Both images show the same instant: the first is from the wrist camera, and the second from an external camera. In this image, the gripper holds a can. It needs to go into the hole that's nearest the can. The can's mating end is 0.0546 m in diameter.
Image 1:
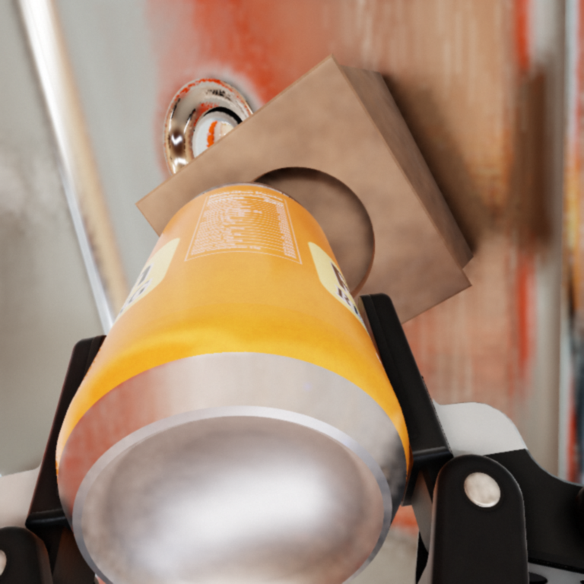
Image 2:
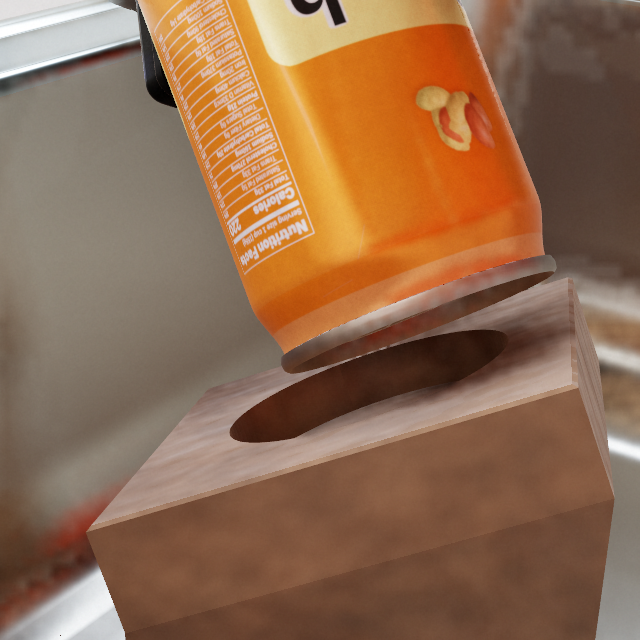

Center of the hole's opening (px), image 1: (295,247)
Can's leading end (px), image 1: (245,258)
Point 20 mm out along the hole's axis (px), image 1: (288,260)
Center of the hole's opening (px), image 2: (367,383)
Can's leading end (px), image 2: (421,323)
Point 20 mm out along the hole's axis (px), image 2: (333,285)
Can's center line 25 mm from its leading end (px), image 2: (372,197)
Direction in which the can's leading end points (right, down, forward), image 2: [0.35, 0.93, -0.10]
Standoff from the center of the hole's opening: 9 mm
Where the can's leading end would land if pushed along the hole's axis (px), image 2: (437,371)
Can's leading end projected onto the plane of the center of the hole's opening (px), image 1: (251,252)

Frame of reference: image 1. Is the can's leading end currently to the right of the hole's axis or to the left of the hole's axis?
Left

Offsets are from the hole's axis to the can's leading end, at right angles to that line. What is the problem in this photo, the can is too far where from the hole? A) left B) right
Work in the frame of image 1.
A

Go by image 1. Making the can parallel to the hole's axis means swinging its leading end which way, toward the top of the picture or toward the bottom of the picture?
Down

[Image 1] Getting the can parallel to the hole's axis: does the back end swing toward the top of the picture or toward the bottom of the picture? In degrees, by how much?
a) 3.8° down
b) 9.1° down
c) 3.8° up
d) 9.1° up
d

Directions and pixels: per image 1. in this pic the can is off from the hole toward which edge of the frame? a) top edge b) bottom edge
b

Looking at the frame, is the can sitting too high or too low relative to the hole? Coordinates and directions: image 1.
Too low

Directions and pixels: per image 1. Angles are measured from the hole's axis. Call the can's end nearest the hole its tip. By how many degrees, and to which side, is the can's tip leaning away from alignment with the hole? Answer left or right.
11.3 degrees, left

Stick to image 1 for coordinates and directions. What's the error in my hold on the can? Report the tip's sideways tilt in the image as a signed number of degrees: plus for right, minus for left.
-11.3°

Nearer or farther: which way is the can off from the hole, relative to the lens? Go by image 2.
Nearer

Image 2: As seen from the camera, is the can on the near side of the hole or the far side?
near

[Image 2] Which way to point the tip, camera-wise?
Away from the camera.
